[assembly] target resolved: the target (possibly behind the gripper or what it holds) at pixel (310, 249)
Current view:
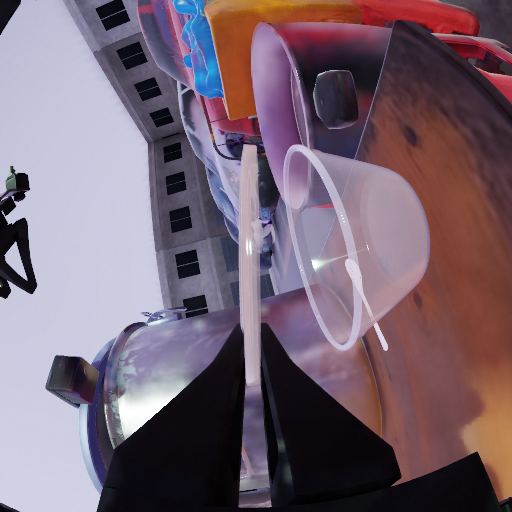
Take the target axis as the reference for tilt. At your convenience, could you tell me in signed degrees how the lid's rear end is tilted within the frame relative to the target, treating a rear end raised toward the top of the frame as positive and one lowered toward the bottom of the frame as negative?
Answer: +13°
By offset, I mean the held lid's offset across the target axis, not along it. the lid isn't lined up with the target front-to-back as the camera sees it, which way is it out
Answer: forward, toward the camera
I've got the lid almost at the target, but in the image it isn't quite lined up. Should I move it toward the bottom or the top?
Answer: top
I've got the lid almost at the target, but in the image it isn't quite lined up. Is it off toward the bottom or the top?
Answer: bottom
